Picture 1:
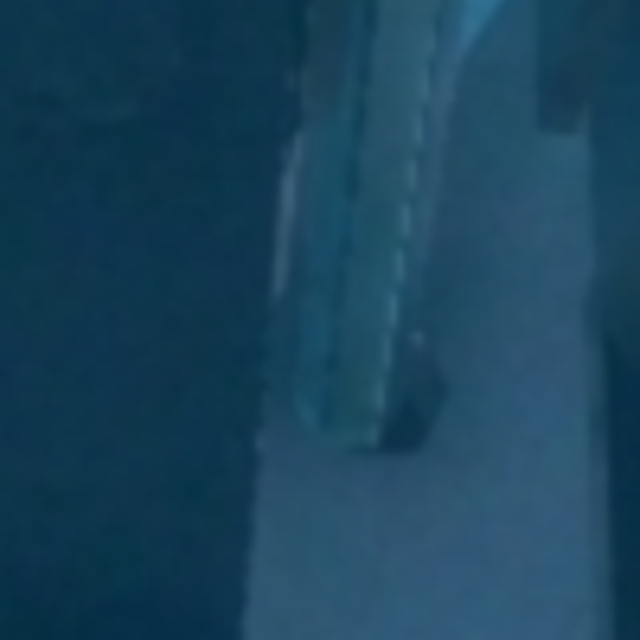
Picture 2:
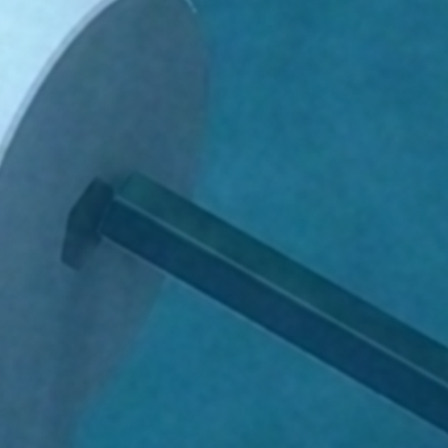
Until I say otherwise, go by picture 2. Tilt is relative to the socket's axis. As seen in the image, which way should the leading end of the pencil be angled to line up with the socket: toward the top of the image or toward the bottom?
bottom
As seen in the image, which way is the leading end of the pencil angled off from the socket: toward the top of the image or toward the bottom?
top
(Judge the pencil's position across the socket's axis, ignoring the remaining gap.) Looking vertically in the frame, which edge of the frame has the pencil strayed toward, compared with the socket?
The top edge
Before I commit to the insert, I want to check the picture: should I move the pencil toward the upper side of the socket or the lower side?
Move it toward the lower side in the picture.
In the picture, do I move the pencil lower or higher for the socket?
Move it lower in the picture.
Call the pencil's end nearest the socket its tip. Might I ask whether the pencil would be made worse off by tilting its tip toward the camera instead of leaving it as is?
Yes
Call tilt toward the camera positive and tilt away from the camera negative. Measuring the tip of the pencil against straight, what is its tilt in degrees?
+12°
